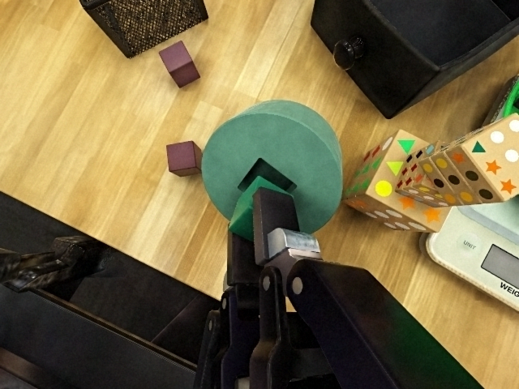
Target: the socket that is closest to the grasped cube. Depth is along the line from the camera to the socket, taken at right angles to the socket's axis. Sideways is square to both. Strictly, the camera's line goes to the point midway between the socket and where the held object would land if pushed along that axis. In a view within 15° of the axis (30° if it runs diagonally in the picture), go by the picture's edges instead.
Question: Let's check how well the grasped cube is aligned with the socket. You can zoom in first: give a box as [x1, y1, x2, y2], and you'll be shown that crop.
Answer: [200, 130, 310, 240]
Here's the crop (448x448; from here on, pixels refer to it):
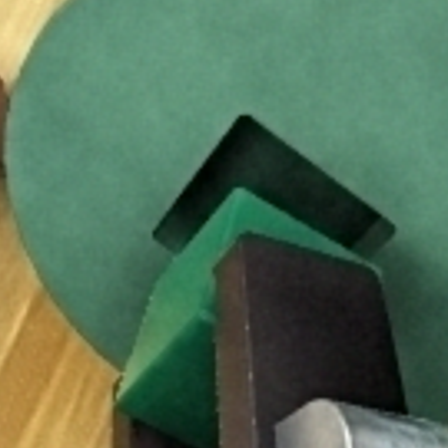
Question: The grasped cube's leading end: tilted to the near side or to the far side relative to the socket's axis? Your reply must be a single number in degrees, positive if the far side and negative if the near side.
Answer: -7
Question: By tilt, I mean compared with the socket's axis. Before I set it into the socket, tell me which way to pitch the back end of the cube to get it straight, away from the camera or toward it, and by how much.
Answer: Toward the camera by 7°
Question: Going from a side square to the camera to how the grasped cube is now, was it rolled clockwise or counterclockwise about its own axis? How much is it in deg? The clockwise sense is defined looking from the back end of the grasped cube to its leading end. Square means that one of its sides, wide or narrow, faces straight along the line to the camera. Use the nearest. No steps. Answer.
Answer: Clockwise, 24°
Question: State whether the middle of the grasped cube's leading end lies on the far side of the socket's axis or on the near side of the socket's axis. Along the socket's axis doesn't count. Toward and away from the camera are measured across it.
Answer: Far side
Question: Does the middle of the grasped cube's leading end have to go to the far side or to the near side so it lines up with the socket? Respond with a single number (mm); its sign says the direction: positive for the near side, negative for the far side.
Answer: +1.9
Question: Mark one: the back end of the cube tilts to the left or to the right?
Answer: right
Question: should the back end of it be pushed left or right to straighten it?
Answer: left
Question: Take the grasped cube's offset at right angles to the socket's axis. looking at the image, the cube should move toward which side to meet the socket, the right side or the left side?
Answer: the left side
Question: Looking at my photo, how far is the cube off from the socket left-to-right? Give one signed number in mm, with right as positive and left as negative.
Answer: +2.8 mm
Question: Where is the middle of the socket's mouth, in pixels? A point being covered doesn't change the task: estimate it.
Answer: [268, 232]
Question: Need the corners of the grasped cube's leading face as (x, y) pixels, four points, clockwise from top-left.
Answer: [238, 181], [386, 268], [289, 353], [155, 281]
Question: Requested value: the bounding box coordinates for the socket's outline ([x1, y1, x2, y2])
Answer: [149, 110, 399, 338]
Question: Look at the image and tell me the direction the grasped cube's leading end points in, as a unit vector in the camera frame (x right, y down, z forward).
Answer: [0.17, -0.68, 0.71]
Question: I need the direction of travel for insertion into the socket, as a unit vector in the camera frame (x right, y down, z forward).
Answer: [0.29, -0.53, 0.80]
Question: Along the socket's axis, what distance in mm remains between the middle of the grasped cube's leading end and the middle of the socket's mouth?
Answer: 7.4 mm
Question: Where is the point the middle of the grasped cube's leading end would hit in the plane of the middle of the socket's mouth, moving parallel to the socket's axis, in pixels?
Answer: [279, 249]
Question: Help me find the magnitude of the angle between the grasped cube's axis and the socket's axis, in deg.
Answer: 12°
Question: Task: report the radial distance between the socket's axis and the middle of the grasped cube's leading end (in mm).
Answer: 3.4 mm
